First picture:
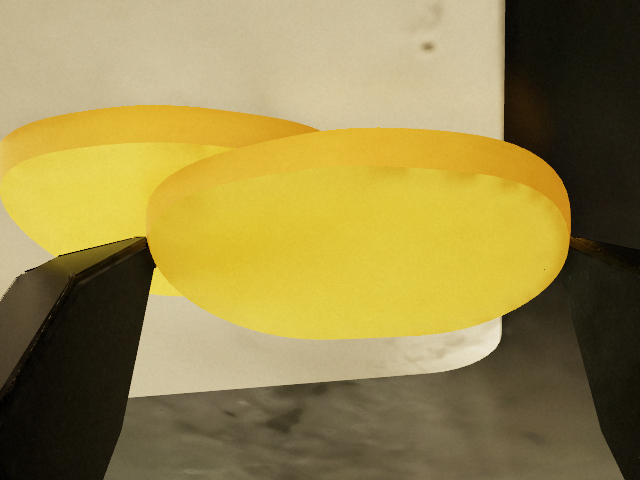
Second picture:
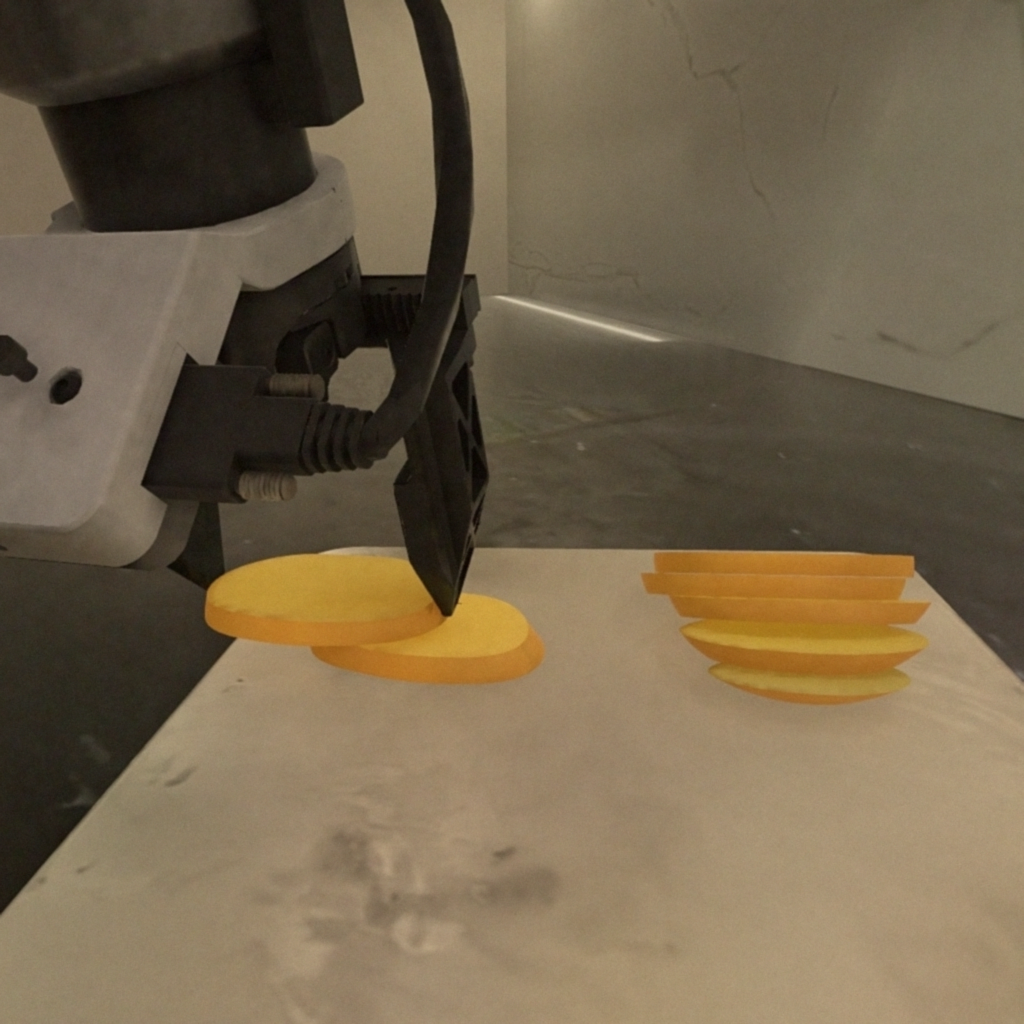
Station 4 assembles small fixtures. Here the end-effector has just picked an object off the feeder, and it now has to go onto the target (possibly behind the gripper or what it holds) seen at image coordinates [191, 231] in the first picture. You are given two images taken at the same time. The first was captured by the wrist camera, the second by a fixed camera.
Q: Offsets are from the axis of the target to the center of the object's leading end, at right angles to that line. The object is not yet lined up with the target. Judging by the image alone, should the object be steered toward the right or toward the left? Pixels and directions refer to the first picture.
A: Toward the left
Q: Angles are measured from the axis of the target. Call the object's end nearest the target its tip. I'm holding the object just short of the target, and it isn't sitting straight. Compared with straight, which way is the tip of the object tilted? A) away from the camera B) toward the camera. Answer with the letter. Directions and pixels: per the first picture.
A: A
